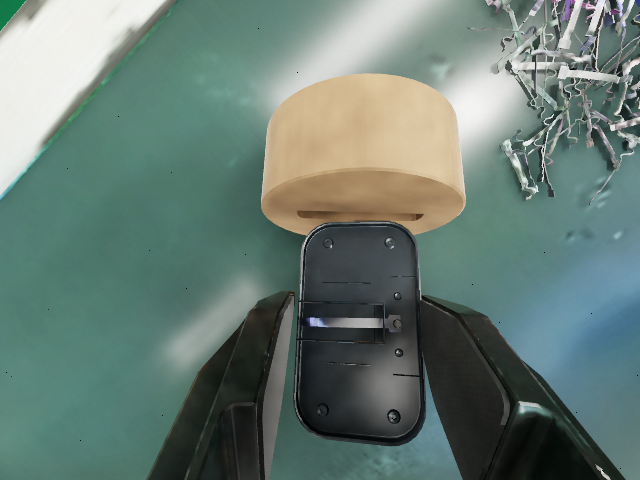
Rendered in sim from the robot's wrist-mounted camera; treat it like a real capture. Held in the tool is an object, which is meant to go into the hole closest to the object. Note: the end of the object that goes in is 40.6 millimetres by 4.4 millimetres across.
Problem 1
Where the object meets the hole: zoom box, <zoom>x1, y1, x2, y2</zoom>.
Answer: <zoom>200, 120, 560, 480</zoom>
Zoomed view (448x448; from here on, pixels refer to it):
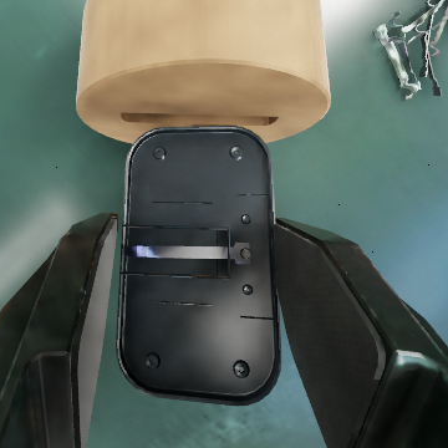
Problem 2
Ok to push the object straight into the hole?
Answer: No. Twist the object 10 deg clockwise, as seen from its back end. Move the object 1.6 mm to the near side. Then push it straight in.
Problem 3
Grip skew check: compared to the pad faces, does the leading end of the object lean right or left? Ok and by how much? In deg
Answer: 0 deg
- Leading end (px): [197, 128]
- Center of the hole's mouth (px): [198, 119]
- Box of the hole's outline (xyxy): [120, 112, 279, 125]
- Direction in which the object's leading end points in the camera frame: [0.04, -0.96, 0.26]
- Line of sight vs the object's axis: 72 deg
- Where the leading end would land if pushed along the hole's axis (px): [197, 121]
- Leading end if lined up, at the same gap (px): [198, 126]
